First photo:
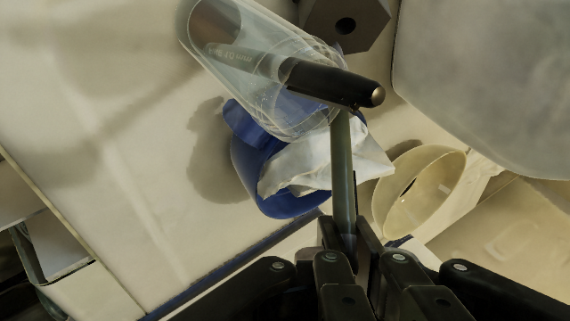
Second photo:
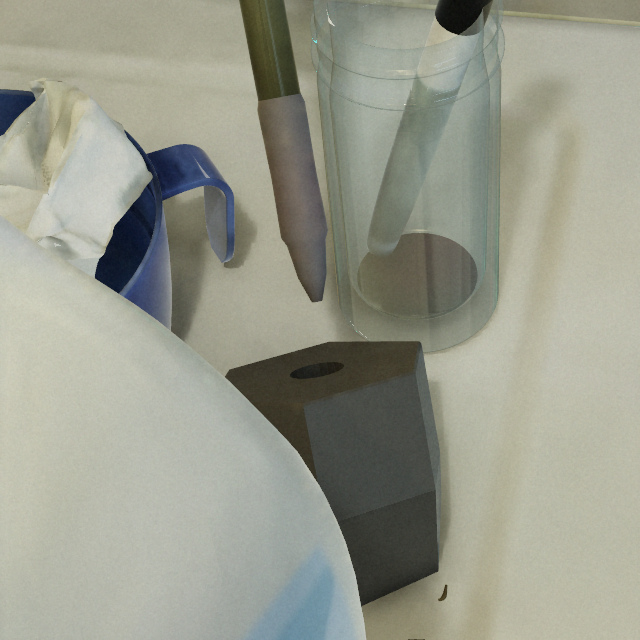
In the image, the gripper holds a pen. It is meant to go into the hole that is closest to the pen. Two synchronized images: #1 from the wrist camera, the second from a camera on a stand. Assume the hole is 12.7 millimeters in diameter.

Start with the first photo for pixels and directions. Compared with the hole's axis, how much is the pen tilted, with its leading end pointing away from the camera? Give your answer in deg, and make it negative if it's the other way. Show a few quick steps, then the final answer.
If it were straight, the pen would be seen about 43° from end-on
It's seen about 44° from end-on
Its rear end leans 44 - 43 = 1° away from the camera, so its leading end points toward the camera
So: -1

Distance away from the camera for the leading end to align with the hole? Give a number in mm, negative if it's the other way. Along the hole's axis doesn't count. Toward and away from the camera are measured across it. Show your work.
The first photo: leading end at (335, 43), hole at (345, 26)
The second photo: leading end at (317, 301), hole at (317, 370)
Let g be the gap along the axis, d the offset away from the first photo's camera, and s the offset to the right in the first photo
s ≈ -7.1 mm
In the first photo it looks 7.8 mm out along the axis: 0.66 g + 0.75 d + 0.02 s = 7.8
In the second photo it looks 15.9 mm out along the axis: 0.97 g + 0.02 d - 0.24 s = 15.9
Solving: g = 14.7 mm, d = -2.3 mm
So: 2.3

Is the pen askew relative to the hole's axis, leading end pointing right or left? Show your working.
Leading end at (335, 43)
50 mm back along its center line: (339, 113)
If it were straight, that would be at (345, 112)
The difference has a component of 6.3 px left
At about 1.98 px/mm, that's 6.3 / 1.98 = 3.2 mm
Its rear end leans asin(3.2 / 50) = 4° that way, so its leading end points right
So: Right

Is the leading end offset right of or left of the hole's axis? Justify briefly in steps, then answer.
Leading end at (335, 43), hole at (345, 26)
Gap along the axis ≈ 14.6 mm
Pushed straight in, it lands at (333, 25)
Its miss has a component of 12.1 px left
Scale that way ≈ 1.7 px/mm
Offset = 12.1 / 1.7 = 7.1 mm
So: Left

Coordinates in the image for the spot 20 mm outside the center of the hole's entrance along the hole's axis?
(349, 50)

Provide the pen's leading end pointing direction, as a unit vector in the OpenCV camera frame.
[0.03, -0.88, 0.48]

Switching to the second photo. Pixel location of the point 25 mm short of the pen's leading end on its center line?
(297, 196)

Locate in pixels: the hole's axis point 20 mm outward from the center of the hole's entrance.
(301, 286)

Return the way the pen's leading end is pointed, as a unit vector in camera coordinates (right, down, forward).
[0.18, 0.97, 0.15]

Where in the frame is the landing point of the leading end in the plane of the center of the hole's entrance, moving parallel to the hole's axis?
(328, 361)
